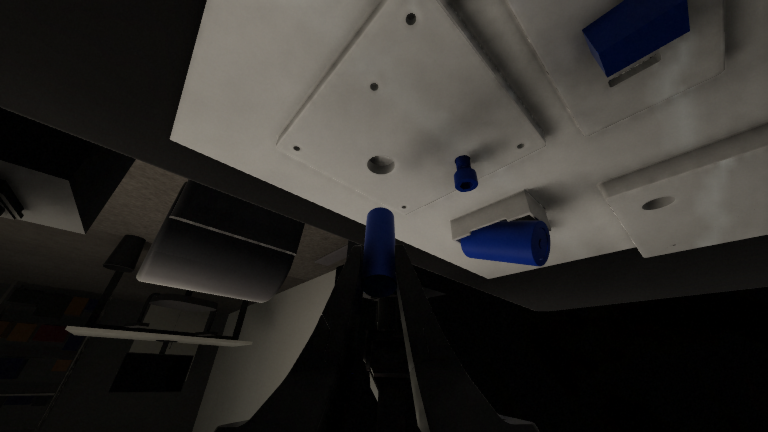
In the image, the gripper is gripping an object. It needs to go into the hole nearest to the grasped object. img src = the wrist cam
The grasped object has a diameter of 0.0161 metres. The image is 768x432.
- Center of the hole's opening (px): (381, 165)
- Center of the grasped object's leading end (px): (380, 217)
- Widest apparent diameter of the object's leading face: 27 px
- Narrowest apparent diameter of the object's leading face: 21 px
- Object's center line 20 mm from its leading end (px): (379, 241)
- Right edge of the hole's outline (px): (394, 166)
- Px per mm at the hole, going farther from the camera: 1.1
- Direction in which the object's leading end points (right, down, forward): [0.00, -0.62, 0.79]
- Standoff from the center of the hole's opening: 33.4 mm
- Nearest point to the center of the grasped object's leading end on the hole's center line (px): (378, 210)
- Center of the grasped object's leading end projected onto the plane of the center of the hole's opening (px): (382, 173)
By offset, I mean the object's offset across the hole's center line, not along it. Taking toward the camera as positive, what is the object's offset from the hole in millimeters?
-7.7 mm
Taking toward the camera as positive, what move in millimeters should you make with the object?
7.7 mm
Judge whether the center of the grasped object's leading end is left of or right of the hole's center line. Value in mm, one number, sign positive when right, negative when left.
1.1
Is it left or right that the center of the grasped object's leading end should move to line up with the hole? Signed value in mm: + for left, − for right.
1.1
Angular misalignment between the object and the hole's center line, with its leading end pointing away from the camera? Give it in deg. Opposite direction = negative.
22
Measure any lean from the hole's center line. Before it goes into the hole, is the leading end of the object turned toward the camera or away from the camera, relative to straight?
away
